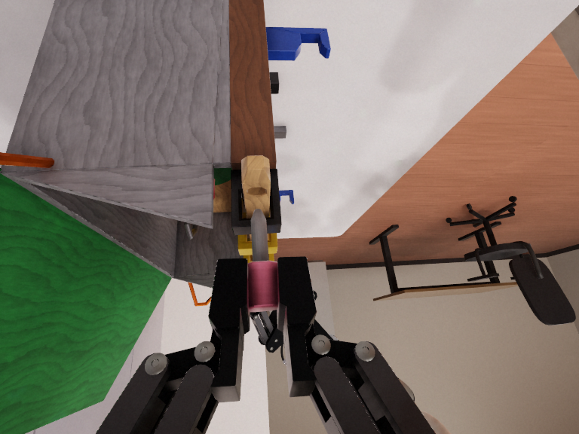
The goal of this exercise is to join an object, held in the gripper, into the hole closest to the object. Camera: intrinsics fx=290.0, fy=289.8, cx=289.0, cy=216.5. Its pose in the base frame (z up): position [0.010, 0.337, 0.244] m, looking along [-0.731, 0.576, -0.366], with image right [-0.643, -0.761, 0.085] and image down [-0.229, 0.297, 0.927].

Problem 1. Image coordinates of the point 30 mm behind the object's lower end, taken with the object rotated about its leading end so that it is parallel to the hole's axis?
(262, 302)

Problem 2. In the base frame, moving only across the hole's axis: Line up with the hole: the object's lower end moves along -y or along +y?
-y

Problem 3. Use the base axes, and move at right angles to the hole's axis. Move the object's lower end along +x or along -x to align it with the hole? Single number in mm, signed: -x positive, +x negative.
-1.7

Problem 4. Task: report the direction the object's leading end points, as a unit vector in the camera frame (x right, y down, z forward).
[-0.09, -0.92, 0.38]

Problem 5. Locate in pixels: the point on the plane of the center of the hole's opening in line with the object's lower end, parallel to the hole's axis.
(257, 195)

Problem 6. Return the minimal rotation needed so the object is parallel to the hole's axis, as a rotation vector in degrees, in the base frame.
[-1, 0, 0]

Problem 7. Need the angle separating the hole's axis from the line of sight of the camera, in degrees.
63 deg

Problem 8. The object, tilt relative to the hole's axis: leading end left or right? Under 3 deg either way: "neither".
neither

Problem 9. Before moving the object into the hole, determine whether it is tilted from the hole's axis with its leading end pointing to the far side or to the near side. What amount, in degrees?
far side, 1 deg

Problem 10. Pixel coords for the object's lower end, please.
(257, 209)

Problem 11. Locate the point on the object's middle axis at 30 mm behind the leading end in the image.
(263, 302)

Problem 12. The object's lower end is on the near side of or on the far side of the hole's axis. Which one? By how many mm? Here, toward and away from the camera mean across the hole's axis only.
far side, 2.4 mm

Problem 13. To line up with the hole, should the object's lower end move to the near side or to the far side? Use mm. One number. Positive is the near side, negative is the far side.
+2.4

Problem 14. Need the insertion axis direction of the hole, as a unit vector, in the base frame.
[0.00, 0.00, -1.00]

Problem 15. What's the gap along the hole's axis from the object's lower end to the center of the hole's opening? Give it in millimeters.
5.4 mm

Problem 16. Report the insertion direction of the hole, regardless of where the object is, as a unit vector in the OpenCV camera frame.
[-0.09, -0.93, 0.37]

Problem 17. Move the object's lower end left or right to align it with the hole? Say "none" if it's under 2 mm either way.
none

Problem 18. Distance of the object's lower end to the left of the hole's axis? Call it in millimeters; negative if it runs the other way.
-0.1
